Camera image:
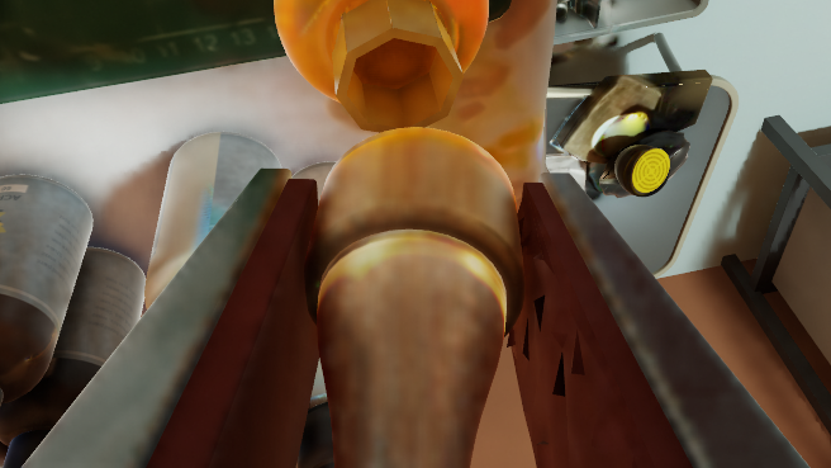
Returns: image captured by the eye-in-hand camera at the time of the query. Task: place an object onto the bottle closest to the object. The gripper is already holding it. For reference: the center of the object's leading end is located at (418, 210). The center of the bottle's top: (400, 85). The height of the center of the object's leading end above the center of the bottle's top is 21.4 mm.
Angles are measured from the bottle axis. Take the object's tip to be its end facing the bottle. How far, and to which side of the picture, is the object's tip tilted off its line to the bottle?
9° to the right
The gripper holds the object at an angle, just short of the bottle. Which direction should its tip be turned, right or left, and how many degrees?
Left, 9 degrees
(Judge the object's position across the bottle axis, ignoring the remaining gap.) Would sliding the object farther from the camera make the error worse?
Yes
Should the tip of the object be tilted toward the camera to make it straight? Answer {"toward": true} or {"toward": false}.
{"toward": true}
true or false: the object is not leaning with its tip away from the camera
false
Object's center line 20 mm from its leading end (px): (410, 340)
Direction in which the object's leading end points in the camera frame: [0.03, -0.58, 0.82]
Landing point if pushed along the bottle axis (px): (396, 105)
